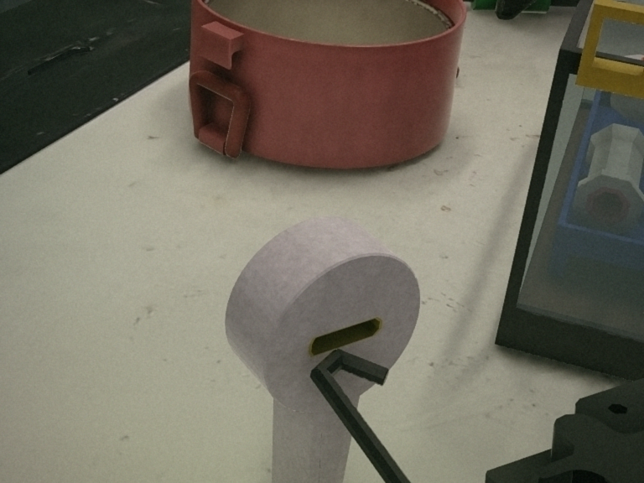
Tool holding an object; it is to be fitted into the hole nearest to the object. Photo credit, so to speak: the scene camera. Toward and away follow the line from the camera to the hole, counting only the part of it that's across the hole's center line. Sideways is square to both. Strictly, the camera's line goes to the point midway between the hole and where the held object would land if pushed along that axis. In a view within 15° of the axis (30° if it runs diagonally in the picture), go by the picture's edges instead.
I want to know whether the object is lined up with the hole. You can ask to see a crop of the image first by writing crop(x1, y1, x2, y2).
crop(200, 193, 490, 483)
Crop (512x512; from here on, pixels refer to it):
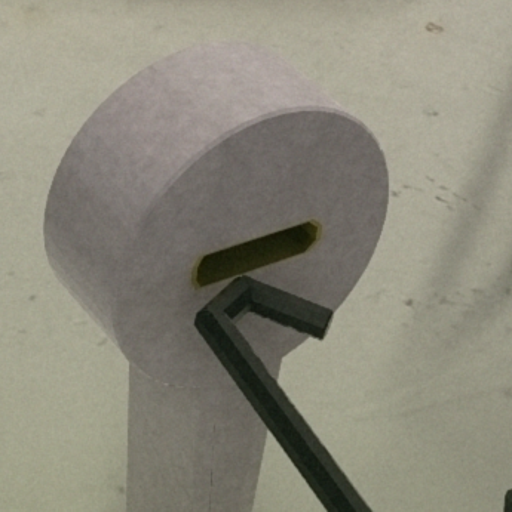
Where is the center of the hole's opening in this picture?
(258, 253)
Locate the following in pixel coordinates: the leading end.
(234, 282)
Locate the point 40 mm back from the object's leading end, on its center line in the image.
(373, 466)
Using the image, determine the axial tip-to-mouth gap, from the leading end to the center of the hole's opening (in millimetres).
4 mm
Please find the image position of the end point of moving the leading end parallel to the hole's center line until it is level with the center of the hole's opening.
(218, 266)
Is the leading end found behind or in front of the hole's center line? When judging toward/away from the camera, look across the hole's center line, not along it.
In front
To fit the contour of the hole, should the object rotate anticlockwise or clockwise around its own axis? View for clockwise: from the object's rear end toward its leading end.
Anticlockwise
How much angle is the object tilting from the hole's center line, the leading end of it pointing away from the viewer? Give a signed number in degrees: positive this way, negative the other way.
+2
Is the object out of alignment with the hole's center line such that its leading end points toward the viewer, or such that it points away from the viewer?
Away
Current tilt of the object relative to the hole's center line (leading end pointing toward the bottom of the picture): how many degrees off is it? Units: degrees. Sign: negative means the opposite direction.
-6
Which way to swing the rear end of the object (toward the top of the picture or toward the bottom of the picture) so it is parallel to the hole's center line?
Up
